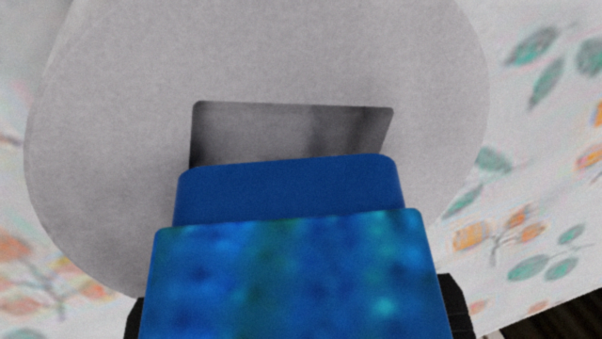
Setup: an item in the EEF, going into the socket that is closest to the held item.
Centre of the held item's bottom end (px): (292, 215)
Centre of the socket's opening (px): (284, 184)
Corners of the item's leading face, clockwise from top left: (169, 167), (400, 149), (378, 248), (218, 261)
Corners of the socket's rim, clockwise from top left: (192, 98), (397, 107), (344, 241), (183, 253)
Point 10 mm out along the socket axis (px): (291, 206)
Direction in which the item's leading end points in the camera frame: [-0.06, -0.81, 0.58]
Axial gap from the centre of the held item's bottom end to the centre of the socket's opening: 13 mm
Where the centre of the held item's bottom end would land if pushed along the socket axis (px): (283, 188)
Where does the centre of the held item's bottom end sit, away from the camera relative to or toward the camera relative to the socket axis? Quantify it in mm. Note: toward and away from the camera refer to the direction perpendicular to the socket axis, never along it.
Away, 1 mm
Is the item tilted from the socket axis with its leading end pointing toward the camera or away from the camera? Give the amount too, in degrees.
Toward, 11°
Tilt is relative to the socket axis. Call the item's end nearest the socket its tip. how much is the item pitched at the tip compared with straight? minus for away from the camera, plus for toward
+11°
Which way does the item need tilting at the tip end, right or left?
Left
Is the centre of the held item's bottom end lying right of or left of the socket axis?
Left
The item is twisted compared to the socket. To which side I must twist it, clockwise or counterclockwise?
Clockwise
